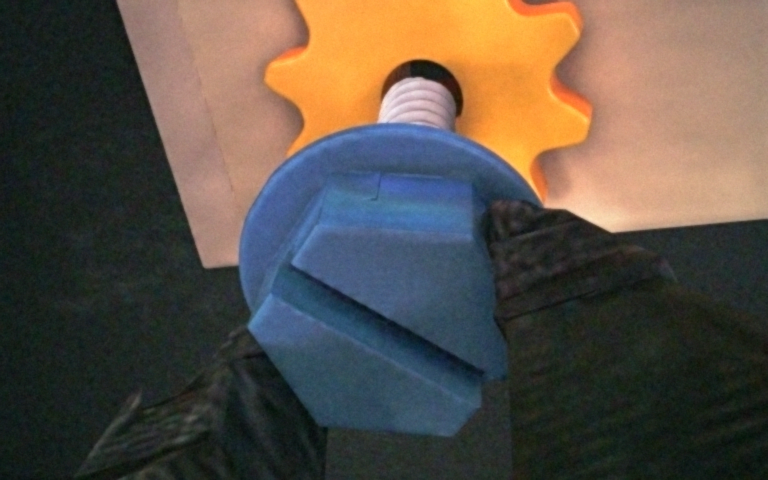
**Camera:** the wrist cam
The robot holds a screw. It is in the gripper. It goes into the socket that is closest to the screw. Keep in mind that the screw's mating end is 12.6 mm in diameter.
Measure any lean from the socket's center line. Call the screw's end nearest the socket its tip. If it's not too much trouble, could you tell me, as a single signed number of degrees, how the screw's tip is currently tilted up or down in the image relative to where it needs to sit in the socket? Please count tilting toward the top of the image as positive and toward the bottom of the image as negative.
+4°
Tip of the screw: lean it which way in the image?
Right
